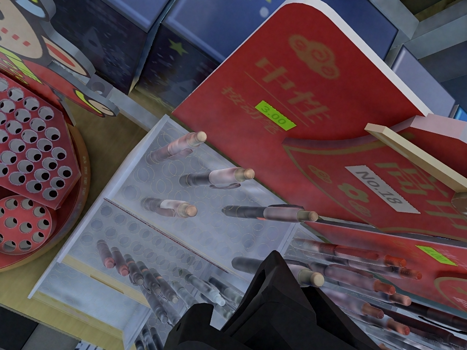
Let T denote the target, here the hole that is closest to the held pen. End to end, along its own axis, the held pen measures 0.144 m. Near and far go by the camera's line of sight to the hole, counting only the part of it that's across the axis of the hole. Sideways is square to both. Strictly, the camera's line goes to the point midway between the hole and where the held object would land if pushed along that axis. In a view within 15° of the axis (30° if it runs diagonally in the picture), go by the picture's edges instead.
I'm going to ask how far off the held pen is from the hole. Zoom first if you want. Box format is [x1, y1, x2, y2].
[190, 200, 290, 300]
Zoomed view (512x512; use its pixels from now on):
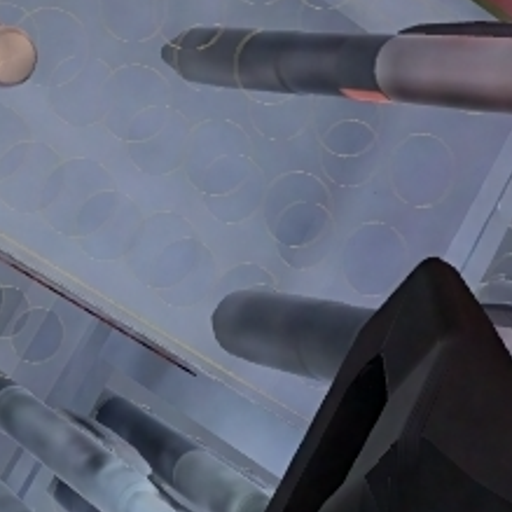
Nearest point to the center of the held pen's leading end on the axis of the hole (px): (252, 305)
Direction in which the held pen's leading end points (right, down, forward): [-0.26, 0.19, 0.95]
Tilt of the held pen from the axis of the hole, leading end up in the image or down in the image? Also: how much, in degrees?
5° down
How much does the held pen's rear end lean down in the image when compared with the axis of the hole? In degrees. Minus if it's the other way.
-5
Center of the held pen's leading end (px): (221, 318)
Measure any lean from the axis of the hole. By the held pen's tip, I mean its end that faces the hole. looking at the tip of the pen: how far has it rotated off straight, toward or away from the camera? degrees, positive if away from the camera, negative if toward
+10°
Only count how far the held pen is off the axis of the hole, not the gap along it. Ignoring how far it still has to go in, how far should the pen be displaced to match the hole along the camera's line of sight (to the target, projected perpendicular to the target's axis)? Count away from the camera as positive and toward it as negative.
+3.9 mm
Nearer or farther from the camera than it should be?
nearer
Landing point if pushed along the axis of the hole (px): (216, 315)
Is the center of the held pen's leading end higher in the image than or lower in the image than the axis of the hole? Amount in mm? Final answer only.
4.2 mm lower
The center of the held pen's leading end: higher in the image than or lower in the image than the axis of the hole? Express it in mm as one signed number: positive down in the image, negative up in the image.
+4.2
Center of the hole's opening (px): (247, 302)
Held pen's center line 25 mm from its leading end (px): (264, 327)
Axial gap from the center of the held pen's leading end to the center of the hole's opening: 2.2 mm
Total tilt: 11°
